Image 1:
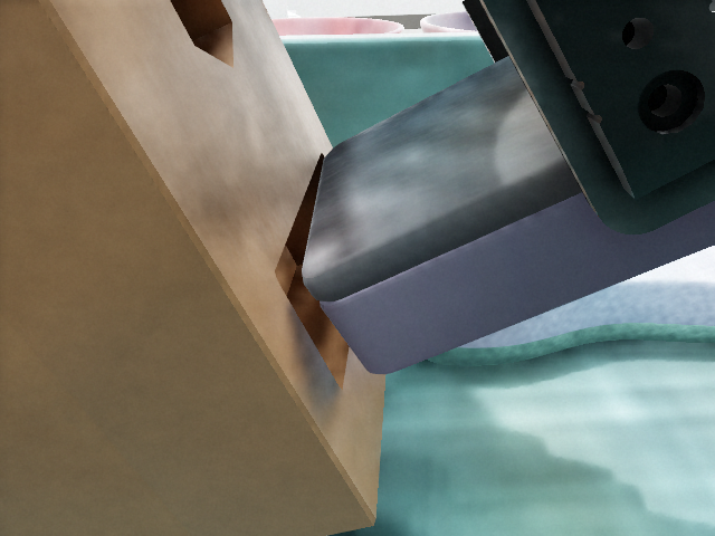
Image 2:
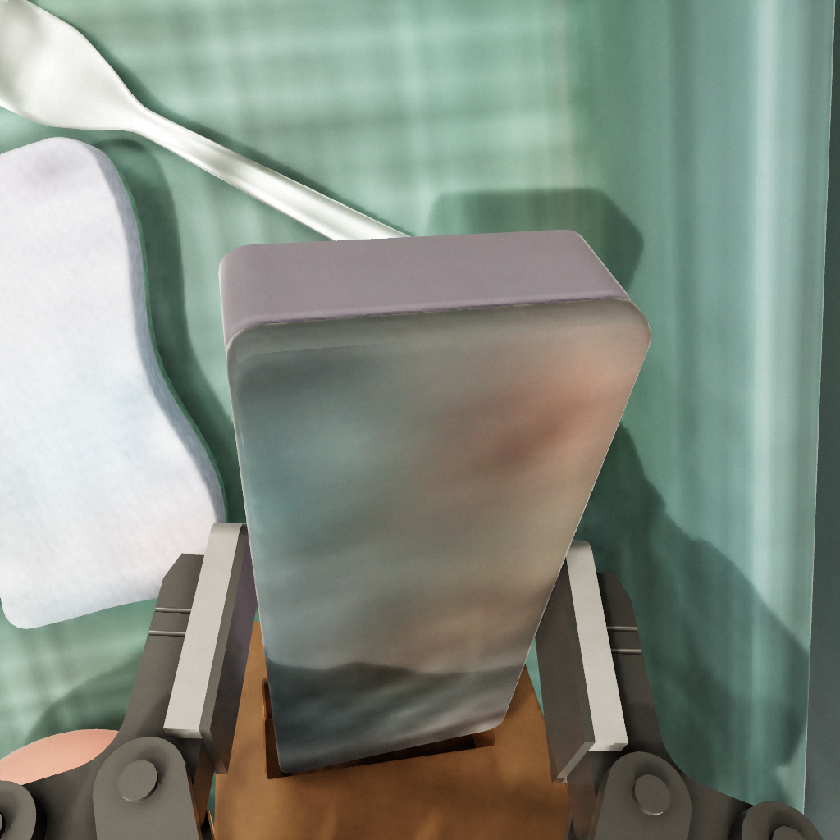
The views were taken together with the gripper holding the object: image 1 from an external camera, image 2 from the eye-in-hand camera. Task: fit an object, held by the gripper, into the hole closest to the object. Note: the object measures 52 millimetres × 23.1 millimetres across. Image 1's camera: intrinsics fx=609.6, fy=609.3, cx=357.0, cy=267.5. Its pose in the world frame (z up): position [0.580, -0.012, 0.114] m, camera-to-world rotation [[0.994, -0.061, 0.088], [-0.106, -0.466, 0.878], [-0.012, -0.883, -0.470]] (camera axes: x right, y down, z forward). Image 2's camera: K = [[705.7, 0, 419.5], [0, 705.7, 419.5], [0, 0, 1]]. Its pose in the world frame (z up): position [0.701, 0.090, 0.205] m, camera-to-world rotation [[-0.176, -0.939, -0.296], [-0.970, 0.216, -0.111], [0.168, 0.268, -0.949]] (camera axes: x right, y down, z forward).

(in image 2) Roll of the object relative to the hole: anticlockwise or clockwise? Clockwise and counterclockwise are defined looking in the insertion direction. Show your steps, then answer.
Across its leading end, its midline runs from (279, 727) to (483, 684)
Matched to the hole, that would run from (279, 720) to (485, 690)
So it's rolled about 3° anticlockwise
So: anticlockwise
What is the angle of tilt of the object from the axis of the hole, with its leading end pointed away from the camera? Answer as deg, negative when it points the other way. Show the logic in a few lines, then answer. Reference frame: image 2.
Leading end at (384, 705)
50 mm back along its center line: (398, 589)
If it were straight, that would be at (401, 569)
The difference has a component of 19.6 px nearer to the camera
At about 4.08 px/mm, that's 19.6 / 4.08 = 4.8 mm
Its back end leans asin(4.8 / 50) = 6° that way, so its leading end points further from the camera
So: +6
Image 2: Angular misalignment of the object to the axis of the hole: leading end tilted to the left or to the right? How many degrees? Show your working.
Leading end at (384, 705)
50 mm back along its center line: (398, 589)
If it were straight, that would be at (401, 569)
The difference has a component of 1.0 px to the left
At about 5.14 px/mm, that's 1.0 / 5.14 = 0.2 mm
Its back end leans asin(0.2 / 50) = 0° that way
So: 0°
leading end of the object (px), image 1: (341, 252)
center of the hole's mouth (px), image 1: (330, 253)
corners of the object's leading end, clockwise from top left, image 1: (321, 153), (371, 233), (367, 380), (294, 281)
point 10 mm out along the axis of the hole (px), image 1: (376, 237)
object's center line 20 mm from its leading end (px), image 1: (434, 208)
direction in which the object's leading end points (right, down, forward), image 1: [-0.87, 0.39, 0.29]
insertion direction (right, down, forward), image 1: [-0.91, 0.31, 0.28]
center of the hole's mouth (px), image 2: (376, 710)
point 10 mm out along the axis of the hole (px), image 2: (379, 688)
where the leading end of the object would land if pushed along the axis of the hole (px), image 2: (384, 711)
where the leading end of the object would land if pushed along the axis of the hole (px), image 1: (328, 256)
